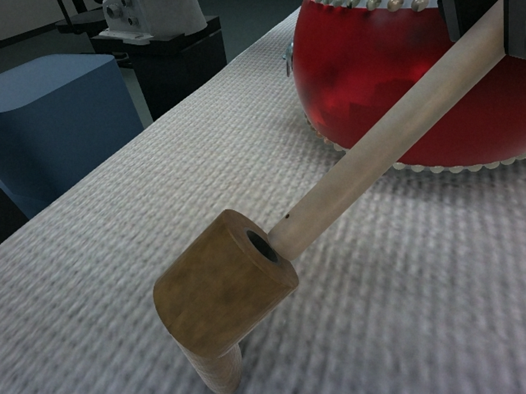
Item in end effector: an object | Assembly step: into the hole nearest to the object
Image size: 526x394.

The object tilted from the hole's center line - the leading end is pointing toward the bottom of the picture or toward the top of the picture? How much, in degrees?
Down, 1 degree
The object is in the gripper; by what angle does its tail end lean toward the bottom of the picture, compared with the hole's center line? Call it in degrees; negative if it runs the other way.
-1
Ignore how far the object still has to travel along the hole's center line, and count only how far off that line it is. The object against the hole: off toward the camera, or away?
away
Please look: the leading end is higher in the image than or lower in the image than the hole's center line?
Lower
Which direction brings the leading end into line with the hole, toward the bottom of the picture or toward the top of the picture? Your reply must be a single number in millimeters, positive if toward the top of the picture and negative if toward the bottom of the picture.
5
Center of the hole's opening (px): [262, 245]
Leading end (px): [278, 249]
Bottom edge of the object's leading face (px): [291, 262]
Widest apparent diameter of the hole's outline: 44 px
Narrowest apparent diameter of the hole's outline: 11 px
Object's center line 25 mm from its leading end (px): [321, 206]
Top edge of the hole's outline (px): [247, 230]
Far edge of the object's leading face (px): [280, 246]
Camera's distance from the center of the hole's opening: 12.2 cm
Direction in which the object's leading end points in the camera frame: [-0.69, 0.71, 0.15]
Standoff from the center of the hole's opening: 2 mm
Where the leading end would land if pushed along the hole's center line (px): [274, 252]
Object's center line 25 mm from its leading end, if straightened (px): [321, 206]
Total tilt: 1 degree
